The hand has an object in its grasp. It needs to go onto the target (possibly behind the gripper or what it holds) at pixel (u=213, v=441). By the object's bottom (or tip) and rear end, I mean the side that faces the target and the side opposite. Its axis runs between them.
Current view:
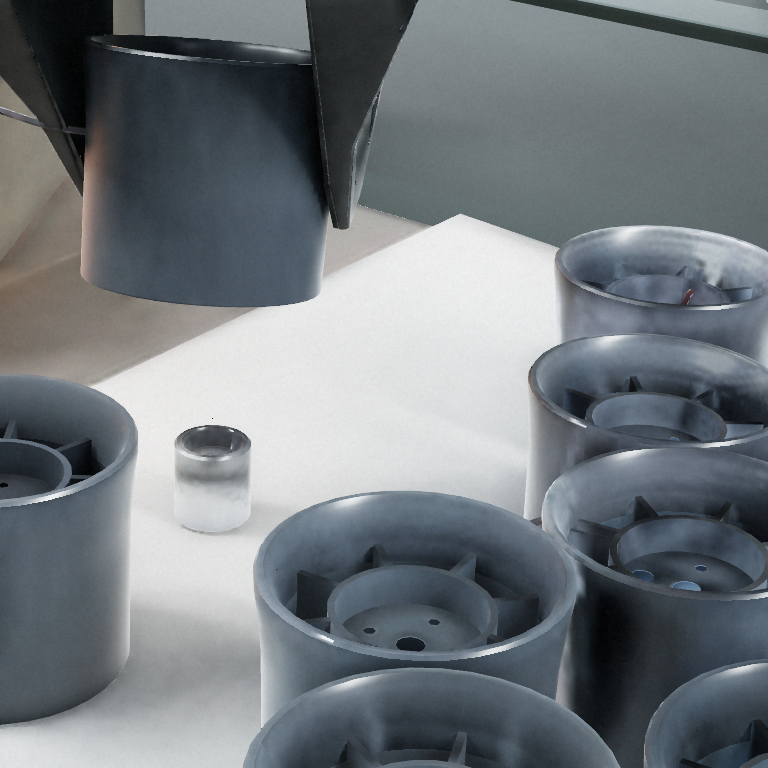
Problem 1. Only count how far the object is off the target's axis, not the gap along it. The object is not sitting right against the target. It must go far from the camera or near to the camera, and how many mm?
Far from the camera, by 7.5 mm.
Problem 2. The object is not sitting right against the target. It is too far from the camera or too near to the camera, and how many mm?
Too near to the camera, by 7.5 mm.
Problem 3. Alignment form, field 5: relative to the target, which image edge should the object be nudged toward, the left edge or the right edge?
Right edge
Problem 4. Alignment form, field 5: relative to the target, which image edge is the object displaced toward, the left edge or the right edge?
Left edge
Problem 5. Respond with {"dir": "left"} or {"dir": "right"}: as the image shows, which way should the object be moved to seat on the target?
{"dir": "right"}
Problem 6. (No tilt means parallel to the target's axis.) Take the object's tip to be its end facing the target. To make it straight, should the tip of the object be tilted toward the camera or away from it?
The tip should be tilted 11° away from the camera.
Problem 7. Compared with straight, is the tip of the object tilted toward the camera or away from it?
The tip is tilted 11° toward the camera.
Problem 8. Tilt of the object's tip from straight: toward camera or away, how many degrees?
Toward, 11°
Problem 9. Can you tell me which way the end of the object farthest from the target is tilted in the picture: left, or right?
Right
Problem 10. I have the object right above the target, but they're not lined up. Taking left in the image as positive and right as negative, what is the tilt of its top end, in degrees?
-4°
